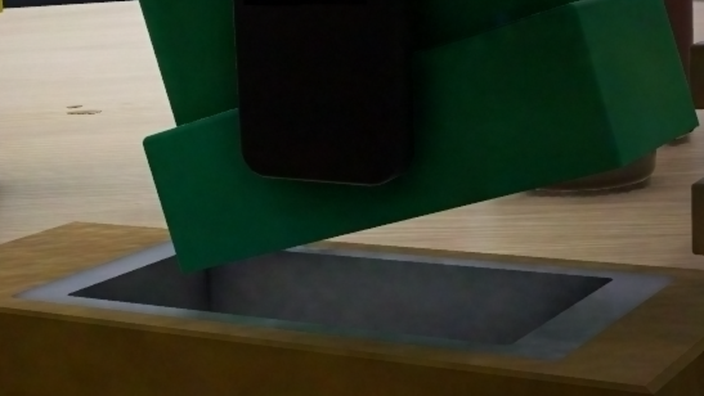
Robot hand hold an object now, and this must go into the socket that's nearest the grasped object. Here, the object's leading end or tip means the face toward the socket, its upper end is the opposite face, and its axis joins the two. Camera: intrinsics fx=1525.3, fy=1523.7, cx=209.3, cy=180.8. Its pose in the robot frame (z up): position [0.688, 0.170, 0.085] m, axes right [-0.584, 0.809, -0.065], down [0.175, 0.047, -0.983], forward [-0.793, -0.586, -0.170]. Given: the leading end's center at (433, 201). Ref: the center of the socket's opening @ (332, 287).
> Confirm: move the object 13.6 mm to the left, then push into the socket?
No. Tilt the object's upper end 14° to the right and 7° nearer to the camera, pivoting on its leading end. Then make that move, and guide it straight in.

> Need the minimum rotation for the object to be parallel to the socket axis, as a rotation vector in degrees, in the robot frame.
[-15, -1, 0]

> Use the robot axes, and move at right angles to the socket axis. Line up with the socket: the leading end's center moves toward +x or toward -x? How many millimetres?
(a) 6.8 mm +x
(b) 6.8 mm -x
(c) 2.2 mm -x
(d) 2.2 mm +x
a

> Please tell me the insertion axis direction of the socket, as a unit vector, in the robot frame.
[0.00, 0.00, -1.00]
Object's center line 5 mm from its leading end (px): (422, 165)
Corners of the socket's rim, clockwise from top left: (64, 295), (203, 244), (615, 278), (509, 345)
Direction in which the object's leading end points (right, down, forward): [0.29, 0.96, 0.02]
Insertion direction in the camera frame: [0.07, 0.98, 0.17]
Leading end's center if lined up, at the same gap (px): (328, 206)
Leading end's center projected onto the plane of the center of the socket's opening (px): (436, 283)
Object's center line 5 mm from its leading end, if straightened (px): (431, 163)
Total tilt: 15°
